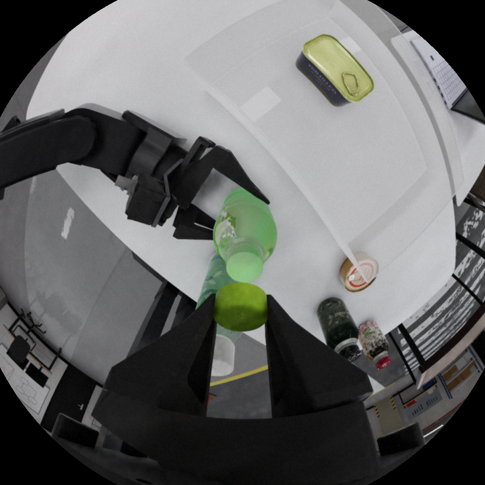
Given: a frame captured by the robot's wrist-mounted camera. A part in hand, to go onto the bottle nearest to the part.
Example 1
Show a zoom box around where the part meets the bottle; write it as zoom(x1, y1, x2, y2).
zoom(200, 240, 300, 340)
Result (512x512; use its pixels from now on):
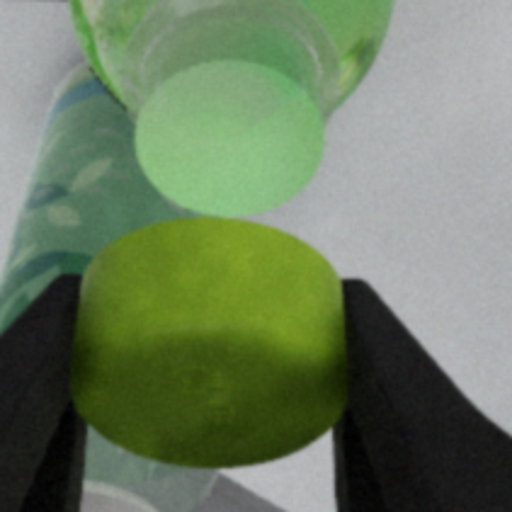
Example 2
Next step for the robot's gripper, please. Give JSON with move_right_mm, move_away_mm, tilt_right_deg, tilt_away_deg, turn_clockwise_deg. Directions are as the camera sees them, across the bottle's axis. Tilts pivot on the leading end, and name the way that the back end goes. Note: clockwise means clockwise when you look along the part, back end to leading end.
{"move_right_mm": 2.0, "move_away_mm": -4.3, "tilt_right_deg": 1, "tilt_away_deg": -8, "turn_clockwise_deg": 0}
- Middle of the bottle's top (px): (229, 143)
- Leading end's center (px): (211, 307)
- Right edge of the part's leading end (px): (344, 308)
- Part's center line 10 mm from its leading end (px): (209, 378)
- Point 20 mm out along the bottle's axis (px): (229, 238)
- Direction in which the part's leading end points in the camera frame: [0.03, -0.56, 0.83]
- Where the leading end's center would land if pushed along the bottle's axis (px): (215, 168)
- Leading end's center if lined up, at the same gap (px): (229, 279)
